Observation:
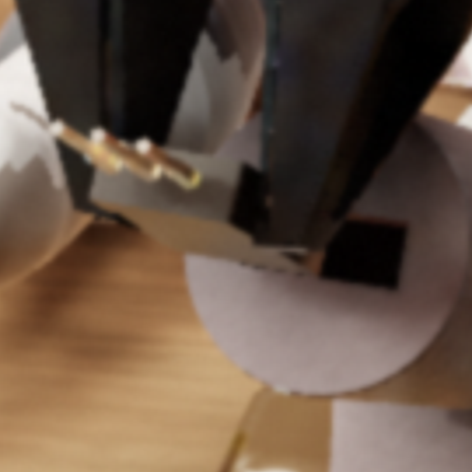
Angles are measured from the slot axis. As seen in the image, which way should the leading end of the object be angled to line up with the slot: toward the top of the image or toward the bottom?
top
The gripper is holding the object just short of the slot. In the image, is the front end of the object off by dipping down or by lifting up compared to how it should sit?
down
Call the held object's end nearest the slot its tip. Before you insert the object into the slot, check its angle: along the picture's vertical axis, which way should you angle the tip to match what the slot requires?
Up
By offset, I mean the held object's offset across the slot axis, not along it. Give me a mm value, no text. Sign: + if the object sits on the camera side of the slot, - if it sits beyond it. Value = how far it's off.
-3.5
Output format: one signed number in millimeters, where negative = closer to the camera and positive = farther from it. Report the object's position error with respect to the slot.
3.5
